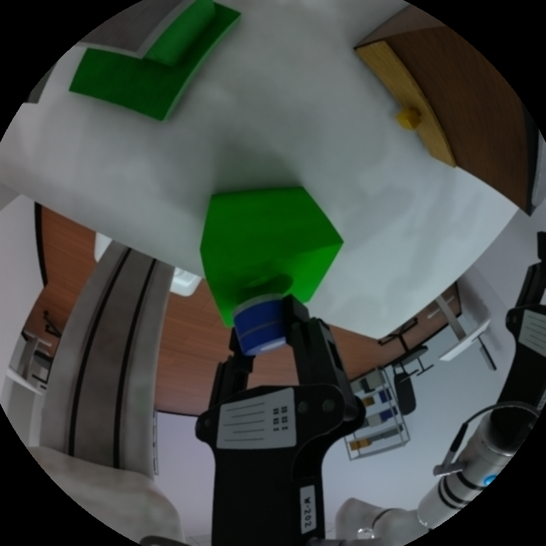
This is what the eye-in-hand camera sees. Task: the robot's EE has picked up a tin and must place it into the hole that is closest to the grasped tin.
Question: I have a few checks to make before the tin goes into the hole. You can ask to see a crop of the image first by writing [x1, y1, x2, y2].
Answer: [180, 220, 340, 380]
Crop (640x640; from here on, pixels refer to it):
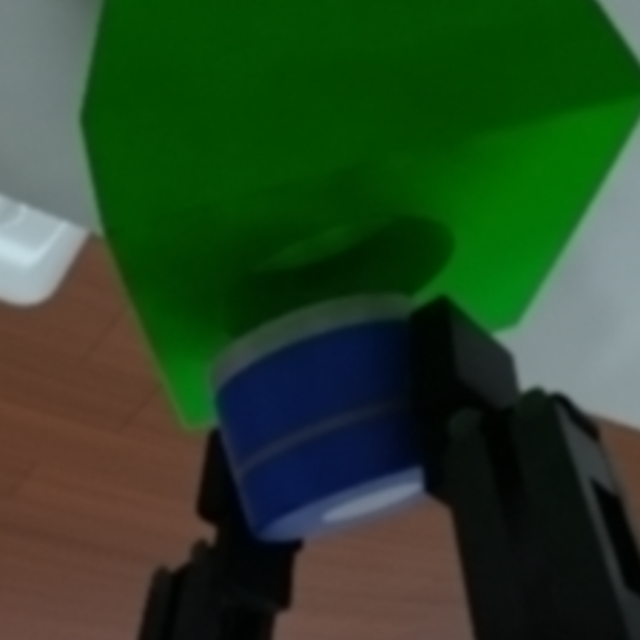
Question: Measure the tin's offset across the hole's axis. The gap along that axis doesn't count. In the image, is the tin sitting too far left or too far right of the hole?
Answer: Left
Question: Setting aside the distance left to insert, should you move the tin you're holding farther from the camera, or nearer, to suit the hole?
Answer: Farther
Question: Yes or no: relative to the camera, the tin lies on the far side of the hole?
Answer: No
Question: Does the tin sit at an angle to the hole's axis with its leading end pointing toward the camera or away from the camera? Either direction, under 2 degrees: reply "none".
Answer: none
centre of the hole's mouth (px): (338, 286)
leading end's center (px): (317, 348)
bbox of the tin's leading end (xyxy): [206, 292, 424, 396]
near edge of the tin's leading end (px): (299, 308)
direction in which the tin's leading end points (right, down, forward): [-0.33, -0.82, 0.46]
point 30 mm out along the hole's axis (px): (400, 445)
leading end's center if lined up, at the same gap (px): (360, 342)
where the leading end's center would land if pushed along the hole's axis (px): (296, 291)
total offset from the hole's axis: 8.2 mm
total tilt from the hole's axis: 1 degree
